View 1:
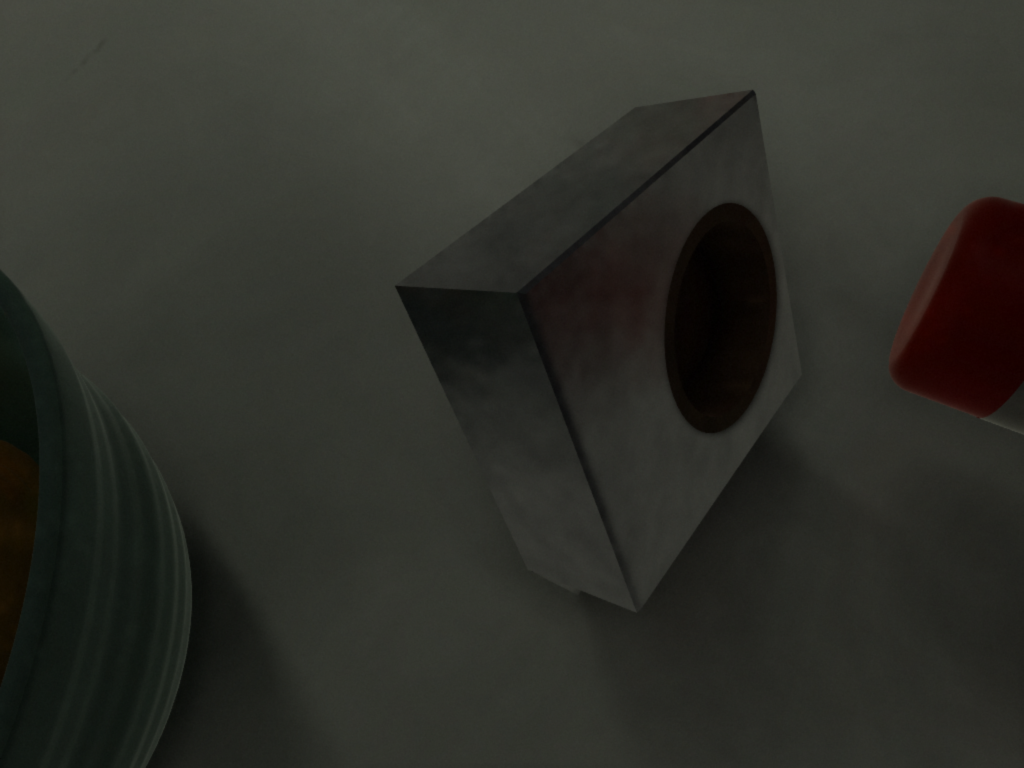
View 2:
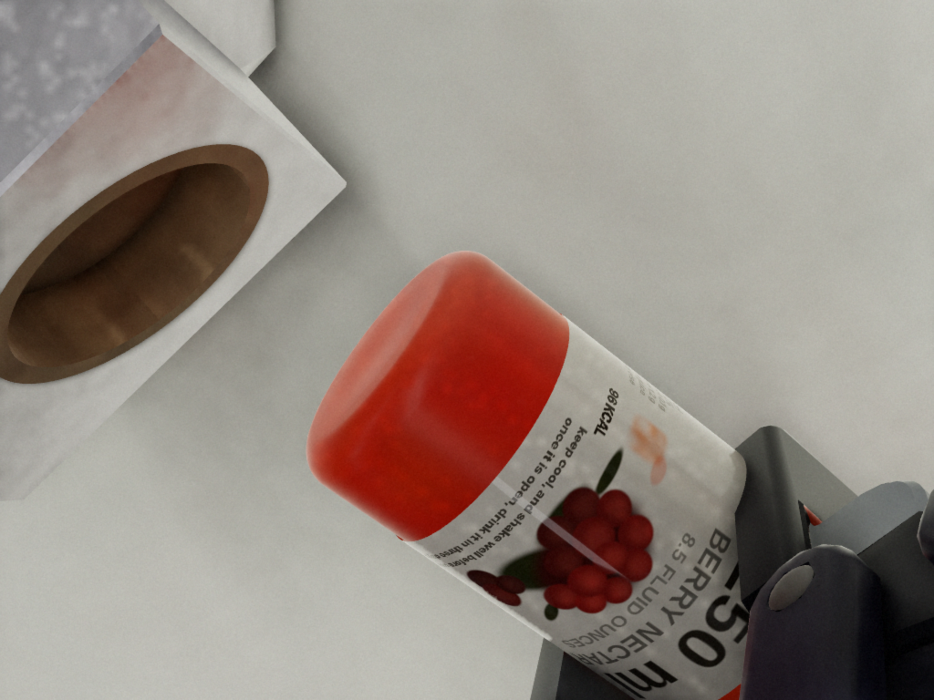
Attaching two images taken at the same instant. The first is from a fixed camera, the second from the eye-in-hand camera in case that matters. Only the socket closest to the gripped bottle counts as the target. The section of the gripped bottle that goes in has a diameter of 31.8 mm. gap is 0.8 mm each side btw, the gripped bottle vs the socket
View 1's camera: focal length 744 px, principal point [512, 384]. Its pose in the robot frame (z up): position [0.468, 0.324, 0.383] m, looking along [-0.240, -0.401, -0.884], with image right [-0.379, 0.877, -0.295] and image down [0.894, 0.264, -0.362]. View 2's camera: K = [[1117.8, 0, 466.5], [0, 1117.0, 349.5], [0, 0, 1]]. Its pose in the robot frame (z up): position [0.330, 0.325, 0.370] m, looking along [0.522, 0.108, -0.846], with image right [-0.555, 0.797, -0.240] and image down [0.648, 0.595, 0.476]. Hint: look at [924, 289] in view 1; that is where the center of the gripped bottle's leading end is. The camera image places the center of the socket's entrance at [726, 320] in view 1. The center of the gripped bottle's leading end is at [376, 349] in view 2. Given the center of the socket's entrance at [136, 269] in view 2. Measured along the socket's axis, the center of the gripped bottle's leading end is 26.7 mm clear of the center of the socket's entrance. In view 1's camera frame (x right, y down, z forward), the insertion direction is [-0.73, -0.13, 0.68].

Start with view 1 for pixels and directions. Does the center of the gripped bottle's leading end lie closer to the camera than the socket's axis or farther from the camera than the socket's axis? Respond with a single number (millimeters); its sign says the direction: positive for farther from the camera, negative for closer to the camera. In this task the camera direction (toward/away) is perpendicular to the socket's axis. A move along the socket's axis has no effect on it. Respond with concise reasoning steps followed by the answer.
View 1: leading end at [924, 289], socket at [726, 320]
View 2: leading end at [376, 349], socket at [136, 269]
Let g be the gap along the axis, d the offset away from view 1's camera, and s the offset downward in view 1
s ≈ -6.8 mm
In view 1 it looks 29.5 mm out along the axis: 0.89 g + 0.46 d + 0.01 s = 29.5
In view 2 it looks 14.3 mm across the axis (right is positive): 0.95 d - 0.32 s = 14.3
Solving: g = 26.6 mm, d = 12.8 mm
Final answer: 12.8
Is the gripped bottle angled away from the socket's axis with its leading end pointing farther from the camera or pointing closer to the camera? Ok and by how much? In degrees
Closer, 22°
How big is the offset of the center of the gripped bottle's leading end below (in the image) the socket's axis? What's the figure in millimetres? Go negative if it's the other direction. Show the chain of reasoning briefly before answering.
Leading end at [924, 289], socket at [726, 320]
Gap along the axis ≈ 26.7 mm
Pushed straight in, it lands at [763, 283]
Its miss has a component of 38.8 px up in the image
Scale that way ≈ 5.7 px/mm
Offset = 38.8 / 5.7 = 6.8 mm
Final answer: -6.8
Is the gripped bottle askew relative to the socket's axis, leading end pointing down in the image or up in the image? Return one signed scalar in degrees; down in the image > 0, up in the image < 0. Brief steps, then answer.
Leading end at [924, 289]
10 mm back along its center line: [991, 311]
If it were straight, that would be at [997, 291]
The difference has a component of 19.2 px down in the image
At about 6.68 px/mm, that's 19.2 / 6.68 = 2.9 mm
Its back end leans asin(2.9 / 10) = 17° that way, so its leading end points up in the image
Final answer: -17
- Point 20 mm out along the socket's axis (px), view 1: [846, 329]
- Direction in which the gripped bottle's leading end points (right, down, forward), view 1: [-0.87, -0.38, 0.31]
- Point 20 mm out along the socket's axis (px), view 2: [244, 393]
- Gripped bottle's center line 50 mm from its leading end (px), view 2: [696, 582]
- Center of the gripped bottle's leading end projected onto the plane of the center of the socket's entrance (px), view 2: [228, 185]
